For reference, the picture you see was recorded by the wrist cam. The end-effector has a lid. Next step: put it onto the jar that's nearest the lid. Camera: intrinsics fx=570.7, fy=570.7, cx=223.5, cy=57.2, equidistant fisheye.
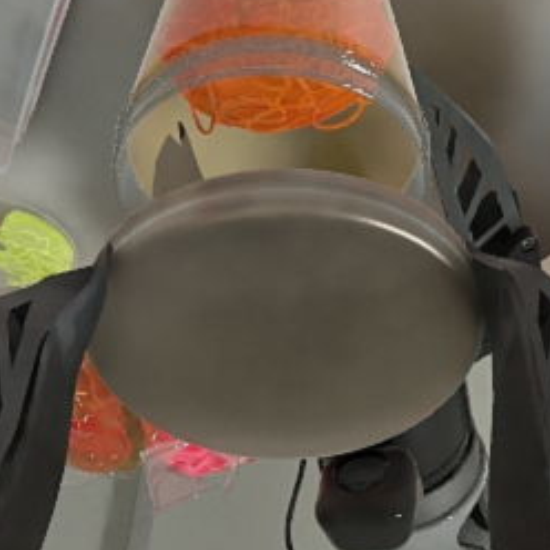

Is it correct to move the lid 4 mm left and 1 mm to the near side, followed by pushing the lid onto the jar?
Not yet. Tilt the lid's rear end 14.7 degrees to the far side, pivoting on its leading end. Then make that move, and push it straight on.
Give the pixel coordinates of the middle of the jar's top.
(270, 199)
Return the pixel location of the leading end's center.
(282, 331)
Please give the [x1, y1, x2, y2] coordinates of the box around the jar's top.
[111, 69, 431, 285]
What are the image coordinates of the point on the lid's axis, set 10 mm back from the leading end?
(281, 367)
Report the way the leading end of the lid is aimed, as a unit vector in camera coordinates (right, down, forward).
[0.10, -0.35, 0.93]
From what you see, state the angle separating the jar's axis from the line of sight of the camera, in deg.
49.6 degrees
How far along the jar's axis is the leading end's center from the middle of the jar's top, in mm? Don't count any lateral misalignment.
36 mm
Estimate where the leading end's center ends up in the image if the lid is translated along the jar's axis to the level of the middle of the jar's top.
(286, 202)
